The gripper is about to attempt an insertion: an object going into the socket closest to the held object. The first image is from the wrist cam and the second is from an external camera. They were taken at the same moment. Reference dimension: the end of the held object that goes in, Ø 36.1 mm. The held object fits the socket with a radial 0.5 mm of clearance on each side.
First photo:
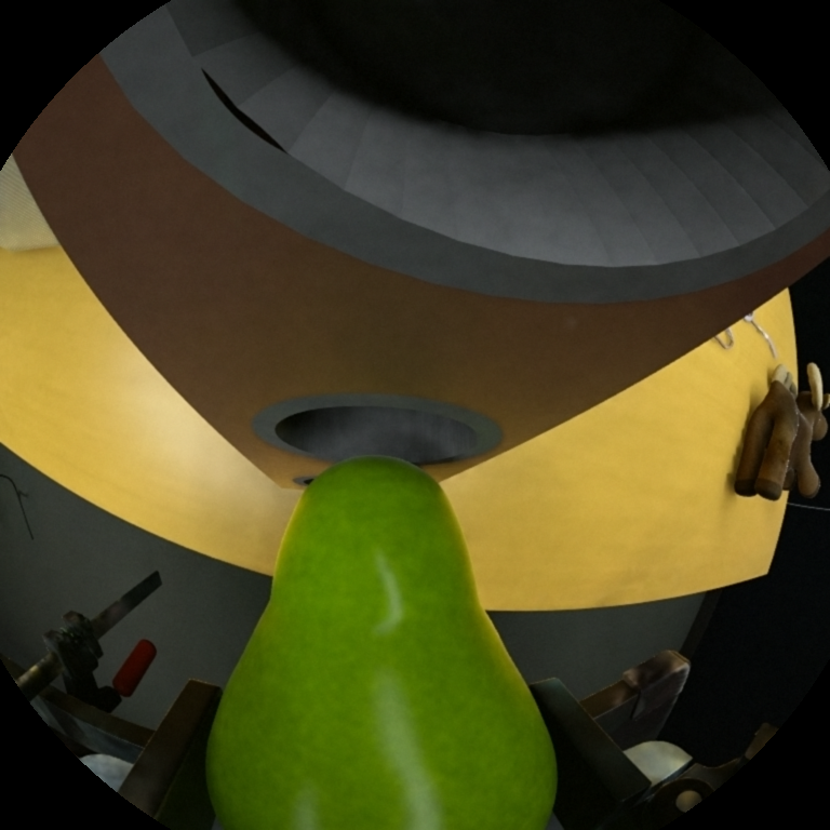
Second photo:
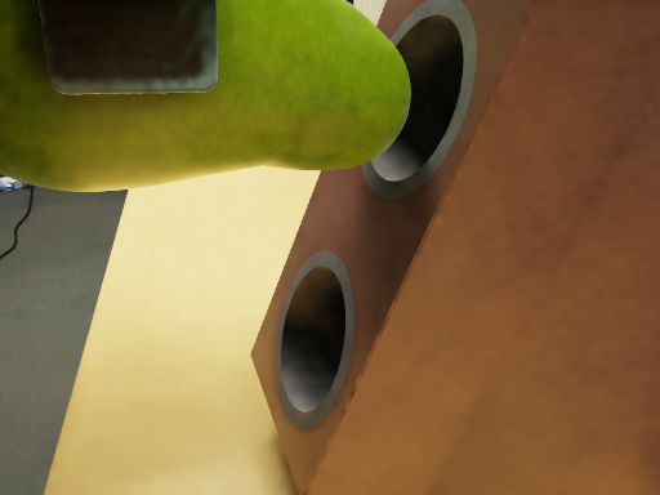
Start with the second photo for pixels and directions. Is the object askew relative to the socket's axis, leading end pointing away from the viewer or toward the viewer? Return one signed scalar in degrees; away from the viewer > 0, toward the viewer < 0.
+1
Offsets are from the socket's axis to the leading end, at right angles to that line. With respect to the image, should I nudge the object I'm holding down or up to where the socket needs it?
up
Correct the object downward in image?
No
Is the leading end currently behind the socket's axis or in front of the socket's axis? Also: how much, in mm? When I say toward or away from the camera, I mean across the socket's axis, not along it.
0 mm
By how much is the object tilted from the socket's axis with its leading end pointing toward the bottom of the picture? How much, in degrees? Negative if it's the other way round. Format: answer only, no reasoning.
+3
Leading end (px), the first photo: (376, 460)
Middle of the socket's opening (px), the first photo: (376, 442)
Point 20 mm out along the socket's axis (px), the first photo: (373, 554)
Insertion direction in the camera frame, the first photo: [0.01, -0.94, 0.34]
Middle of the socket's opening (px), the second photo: (410, 98)
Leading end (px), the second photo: (394, 116)
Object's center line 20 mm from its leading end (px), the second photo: (315, 87)
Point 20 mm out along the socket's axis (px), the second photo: (330, 72)
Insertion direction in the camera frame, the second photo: [0.88, 0.18, 0.43]
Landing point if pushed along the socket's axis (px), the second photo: (403, 119)
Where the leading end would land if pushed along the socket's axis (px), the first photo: (376, 449)
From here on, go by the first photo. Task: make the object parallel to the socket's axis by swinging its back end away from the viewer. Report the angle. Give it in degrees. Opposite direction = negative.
+3
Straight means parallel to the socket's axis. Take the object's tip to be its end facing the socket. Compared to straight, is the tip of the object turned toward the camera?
No
